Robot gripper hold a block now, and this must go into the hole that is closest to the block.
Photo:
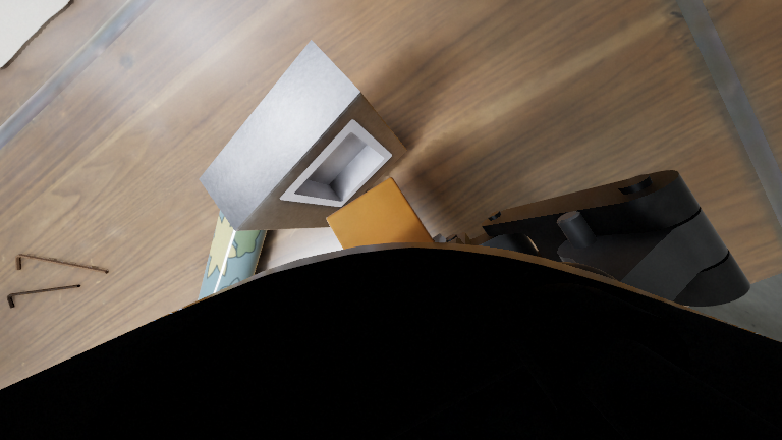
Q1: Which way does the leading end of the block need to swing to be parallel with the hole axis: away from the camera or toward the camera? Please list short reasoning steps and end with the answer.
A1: If it were straight, the block would be seen about 73° from end-on
It's seen about 75° from end-on
Its tail end leans 75 - 73 = 2° away from the camera, so its leading end points toward the camera
Answer: Away
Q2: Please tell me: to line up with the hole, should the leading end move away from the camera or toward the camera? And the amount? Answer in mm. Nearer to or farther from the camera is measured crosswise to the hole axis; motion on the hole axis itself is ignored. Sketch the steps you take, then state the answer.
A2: Leading end at [370, 203], hole at [345, 173]
Gap along the axis ≈ 25.7 mm
Pushed straight in, it lands at [345, 174]
Its miss has a component of 0.6 px away from the camera
Scale that way ≈ 0.69 px/mm
Offset = 0.6 / 0.69 = 0.9 mm
Answer: 0.9 mm toward
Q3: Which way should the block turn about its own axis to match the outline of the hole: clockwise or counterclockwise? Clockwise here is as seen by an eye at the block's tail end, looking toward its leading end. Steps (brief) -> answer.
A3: Across its leading end, its midline runs from [342, 221] to [398, 186]
Matched to the hole, that would run from [344, 221] to [397, 185]
So it's rolled about 8° clockwise
Answer: Counterclockwise
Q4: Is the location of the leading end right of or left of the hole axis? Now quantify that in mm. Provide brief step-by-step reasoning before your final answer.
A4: Leading end at [370, 203], hole at [345, 173]
Gap along the axis ≈ 25.7 mm
Pushed straight in, it lands at [345, 174]
Its miss has a component of 0.9 px left
Scale that way ≈ 1.56 px/mm
Offset = 0.9 / 1.56 = 0.6 mm
Answer: 0.6 mm left
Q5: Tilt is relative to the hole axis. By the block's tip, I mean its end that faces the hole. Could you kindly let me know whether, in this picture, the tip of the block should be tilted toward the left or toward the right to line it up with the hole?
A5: The tip should be tilted toward the left.
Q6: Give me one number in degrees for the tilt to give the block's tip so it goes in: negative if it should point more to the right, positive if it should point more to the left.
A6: +10°
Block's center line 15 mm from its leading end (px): [381, 224]
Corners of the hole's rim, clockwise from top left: [351, 131], [384, 158], [341, 201], [293, 193]
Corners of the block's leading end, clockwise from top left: [324, 217], [391, 175], [403, 193], [355, 224]
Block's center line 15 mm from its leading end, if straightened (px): [385, 221]
